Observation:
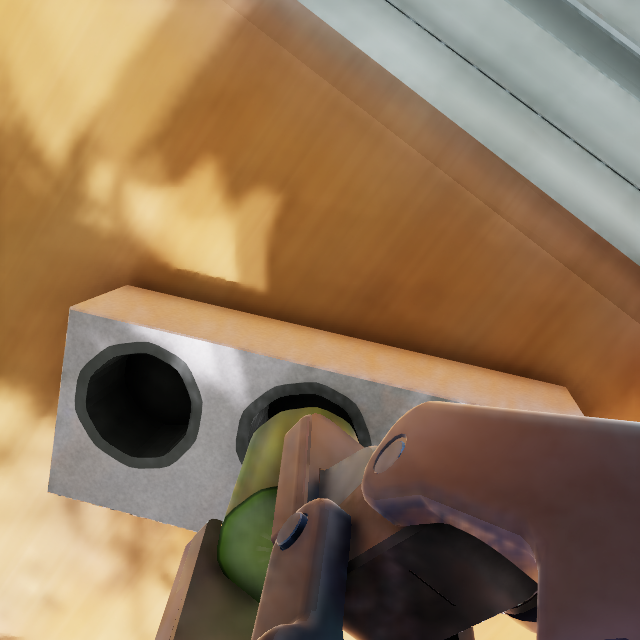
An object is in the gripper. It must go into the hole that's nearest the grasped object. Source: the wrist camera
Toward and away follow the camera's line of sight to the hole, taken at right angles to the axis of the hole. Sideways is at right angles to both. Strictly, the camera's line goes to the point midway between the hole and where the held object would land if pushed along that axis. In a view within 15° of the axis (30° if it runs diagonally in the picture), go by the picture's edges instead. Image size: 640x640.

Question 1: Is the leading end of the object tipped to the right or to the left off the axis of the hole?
Left
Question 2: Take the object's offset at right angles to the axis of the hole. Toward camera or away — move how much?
1 mm away from the camera.
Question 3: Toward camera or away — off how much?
1 mm toward the camera.
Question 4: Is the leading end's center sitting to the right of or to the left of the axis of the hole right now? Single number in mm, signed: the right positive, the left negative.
2
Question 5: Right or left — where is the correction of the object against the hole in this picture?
Left
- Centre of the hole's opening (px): (303, 447)
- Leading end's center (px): (305, 461)
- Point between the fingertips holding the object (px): (291, 505)
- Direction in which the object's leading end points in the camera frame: [0.03, -0.22, 0.98]
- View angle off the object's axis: 24°
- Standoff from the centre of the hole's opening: 9 mm
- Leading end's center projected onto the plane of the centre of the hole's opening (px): (311, 447)
